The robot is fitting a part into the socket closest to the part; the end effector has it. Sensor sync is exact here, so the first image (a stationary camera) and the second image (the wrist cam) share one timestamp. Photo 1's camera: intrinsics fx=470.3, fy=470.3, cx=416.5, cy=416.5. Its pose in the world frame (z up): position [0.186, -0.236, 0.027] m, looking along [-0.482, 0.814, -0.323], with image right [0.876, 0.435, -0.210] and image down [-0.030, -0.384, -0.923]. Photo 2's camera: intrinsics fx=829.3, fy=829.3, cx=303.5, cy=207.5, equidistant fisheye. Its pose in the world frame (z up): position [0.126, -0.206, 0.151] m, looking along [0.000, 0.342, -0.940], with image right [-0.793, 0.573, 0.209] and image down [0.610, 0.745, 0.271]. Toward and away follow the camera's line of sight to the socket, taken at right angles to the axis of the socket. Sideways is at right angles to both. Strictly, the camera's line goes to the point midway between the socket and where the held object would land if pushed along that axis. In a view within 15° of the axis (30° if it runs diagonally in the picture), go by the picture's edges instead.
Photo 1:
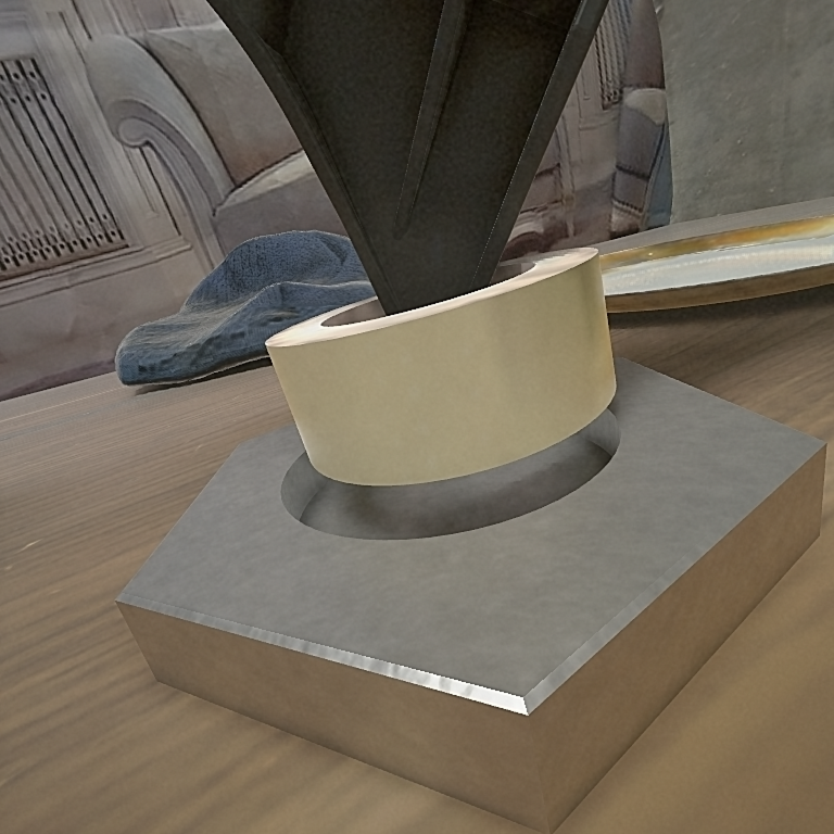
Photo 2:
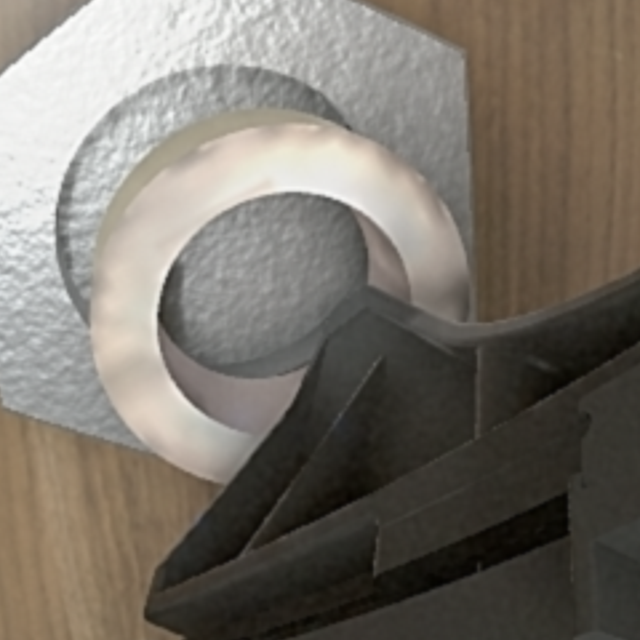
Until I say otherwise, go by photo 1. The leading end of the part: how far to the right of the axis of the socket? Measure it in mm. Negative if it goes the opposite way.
+4.0
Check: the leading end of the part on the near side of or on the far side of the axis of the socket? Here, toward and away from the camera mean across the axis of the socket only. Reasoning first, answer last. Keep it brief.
Photo 1: leading end at (454, 405), socket at (443, 441)
Photo 2: leading end at (261, 276), socket at (225, 235)
Let g be the gap along the axis, d the offset away from photo 1's camera, and s the offset to the right in photo 1
s ≈ 4.0 mm
In photo 1 it looks 7.5 mm out along the axis: 0.92 g + 0.38 d - 0.01 s = 7.5
In photo 2 it looks 3.8 mm across the axis (right is positive): 0.69 d - 0.72 s = 3.8
Solving: g = 4.2 mm, d = 9.7 mm
Final answer: far side
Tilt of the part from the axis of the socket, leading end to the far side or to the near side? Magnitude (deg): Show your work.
Leading end at (454, 405)
20 mm back along its center line: (432, 322)
If it were straight, that would be at (437, 320)
The difference has a component of 0.1 px to the near side
At about 0.66 px/mm, that's 0.1 / 0.66 = 0.2 mm
Its back end leans asin(0.2 / 20) = 1° that way, so its leading end points to the far side
Final answer: 1 deg to the far side
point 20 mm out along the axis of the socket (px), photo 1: (424, 351)
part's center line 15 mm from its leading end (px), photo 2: (275, 299)
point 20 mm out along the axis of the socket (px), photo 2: (238, 268)
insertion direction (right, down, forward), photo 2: [-0.21, -0.27, 0.94]
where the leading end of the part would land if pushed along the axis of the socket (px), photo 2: (258, 269)
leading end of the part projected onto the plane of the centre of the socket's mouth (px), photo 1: (457, 422)
